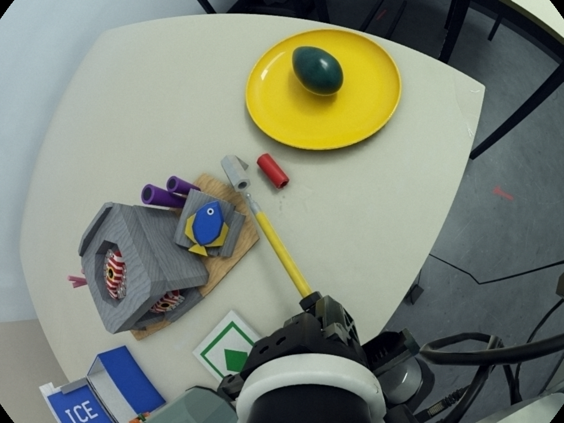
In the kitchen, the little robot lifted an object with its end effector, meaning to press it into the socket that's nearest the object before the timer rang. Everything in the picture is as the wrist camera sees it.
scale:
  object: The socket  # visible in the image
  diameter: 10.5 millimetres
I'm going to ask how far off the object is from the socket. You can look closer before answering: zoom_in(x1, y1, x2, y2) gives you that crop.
zoom_in(200, 130, 300, 230)
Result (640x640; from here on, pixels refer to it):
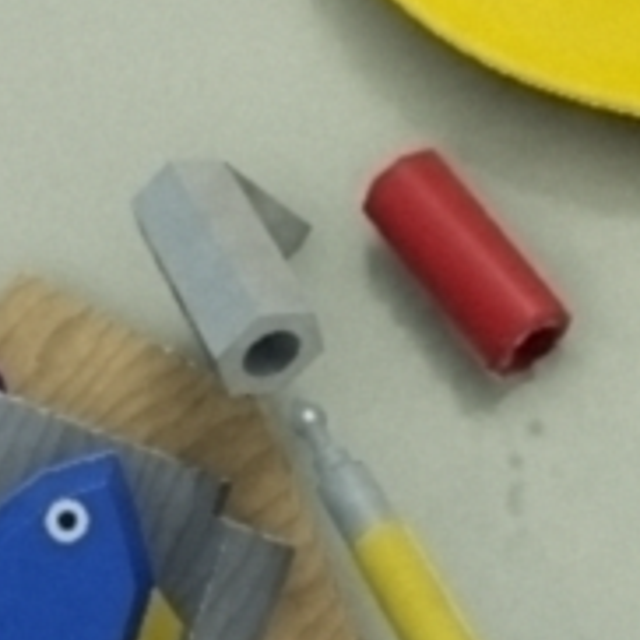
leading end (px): [297, 401]
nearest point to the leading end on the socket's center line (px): [294, 393]
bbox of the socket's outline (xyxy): [241, 330, 300, 377]
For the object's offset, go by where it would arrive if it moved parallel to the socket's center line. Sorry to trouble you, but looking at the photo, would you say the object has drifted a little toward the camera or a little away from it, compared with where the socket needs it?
away
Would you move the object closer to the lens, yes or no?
Yes
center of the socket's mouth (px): [271, 354]
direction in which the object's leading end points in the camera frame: [-0.49, -0.74, 0.46]
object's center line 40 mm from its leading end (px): [409, 593]
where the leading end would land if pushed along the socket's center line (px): [274, 361]
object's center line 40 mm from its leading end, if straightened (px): [409, 591]
